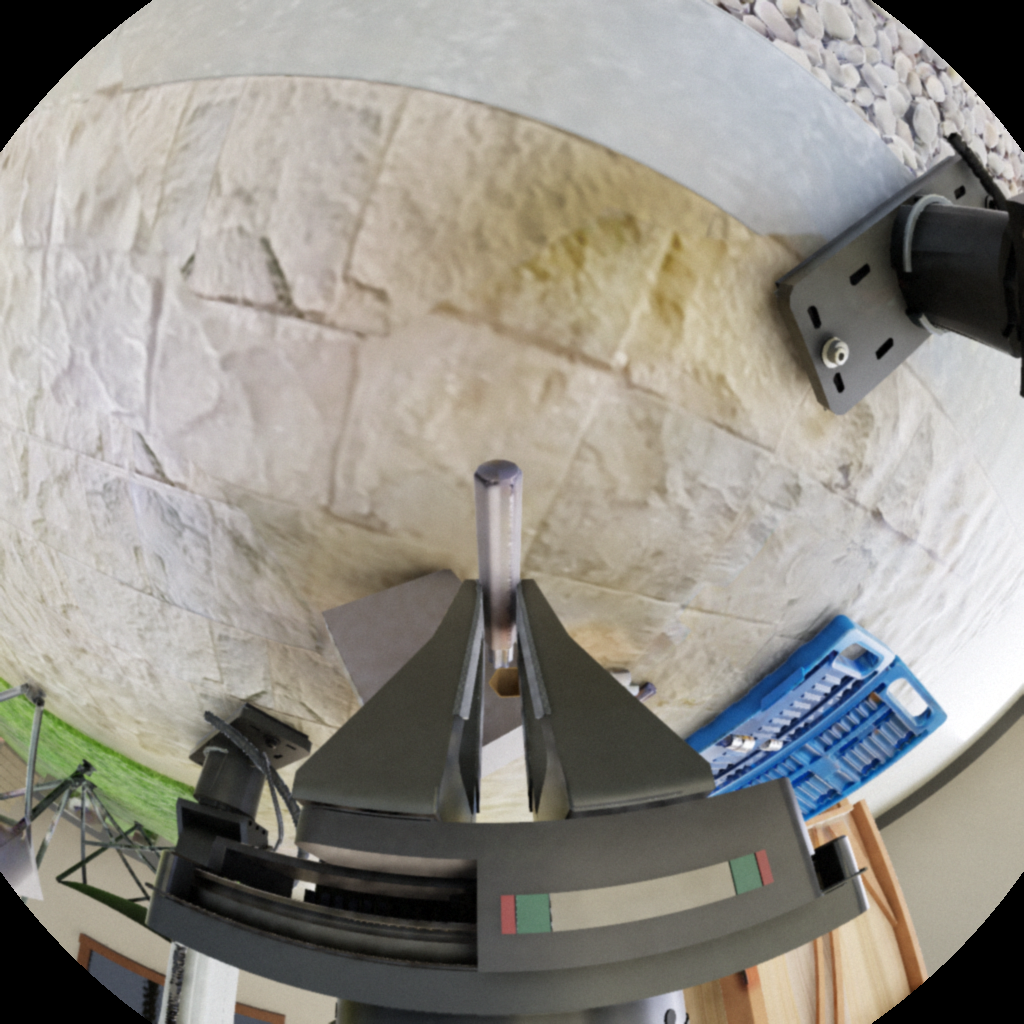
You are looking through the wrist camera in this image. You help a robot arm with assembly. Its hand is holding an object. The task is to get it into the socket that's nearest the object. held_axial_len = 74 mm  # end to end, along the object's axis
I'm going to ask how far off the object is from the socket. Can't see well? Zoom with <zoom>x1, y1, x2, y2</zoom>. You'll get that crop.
<zoom>360, 550, 580, 770</zoom>
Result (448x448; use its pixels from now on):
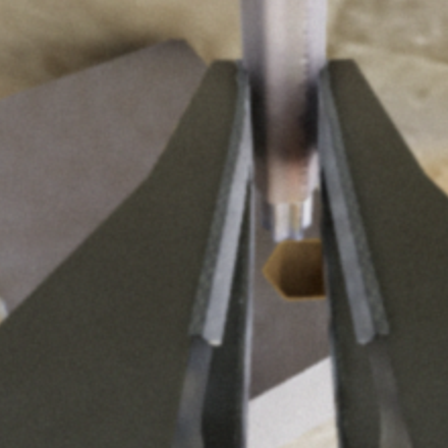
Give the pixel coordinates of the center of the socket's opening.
(305, 269)
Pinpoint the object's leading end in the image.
(286, 224)
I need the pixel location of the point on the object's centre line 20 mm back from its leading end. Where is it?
(285, 151)
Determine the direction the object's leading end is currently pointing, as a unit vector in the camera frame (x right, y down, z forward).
[-0.01, 0.80, 0.60]
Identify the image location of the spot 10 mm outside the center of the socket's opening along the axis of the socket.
(308, 237)
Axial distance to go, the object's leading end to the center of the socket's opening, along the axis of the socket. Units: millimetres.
22 mm
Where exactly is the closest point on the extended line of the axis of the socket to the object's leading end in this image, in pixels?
(312, 196)
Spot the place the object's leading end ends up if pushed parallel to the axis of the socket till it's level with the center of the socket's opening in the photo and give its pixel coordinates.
(281, 295)
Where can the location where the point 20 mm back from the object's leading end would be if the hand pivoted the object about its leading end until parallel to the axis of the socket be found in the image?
(292, 143)
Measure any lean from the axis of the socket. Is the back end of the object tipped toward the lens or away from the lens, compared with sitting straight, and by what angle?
Toward the lens, 5°
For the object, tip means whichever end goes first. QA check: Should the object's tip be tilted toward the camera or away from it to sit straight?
The tip should be tilted 5° toward the camera.
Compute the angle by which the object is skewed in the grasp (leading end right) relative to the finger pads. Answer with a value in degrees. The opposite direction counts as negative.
0
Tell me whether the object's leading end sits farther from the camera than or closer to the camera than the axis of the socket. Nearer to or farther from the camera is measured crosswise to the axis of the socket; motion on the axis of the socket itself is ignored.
Closer
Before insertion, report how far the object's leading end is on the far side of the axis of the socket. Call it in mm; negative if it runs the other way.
-7
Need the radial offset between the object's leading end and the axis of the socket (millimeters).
8
